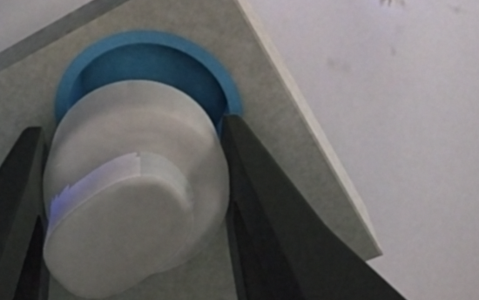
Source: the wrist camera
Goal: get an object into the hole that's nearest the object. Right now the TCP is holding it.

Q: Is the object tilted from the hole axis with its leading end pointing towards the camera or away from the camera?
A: away

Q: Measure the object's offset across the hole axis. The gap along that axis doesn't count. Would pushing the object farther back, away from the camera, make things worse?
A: Yes

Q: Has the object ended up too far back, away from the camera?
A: Yes

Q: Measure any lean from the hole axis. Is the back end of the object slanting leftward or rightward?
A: It slants rightward.

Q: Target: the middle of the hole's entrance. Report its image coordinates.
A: [147, 118]

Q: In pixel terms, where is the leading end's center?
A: [136, 159]

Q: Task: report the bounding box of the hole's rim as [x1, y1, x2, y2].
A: [67, 42, 230, 187]

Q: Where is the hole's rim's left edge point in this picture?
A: [67, 100]

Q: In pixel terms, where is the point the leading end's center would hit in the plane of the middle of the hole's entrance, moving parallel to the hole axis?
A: [143, 126]
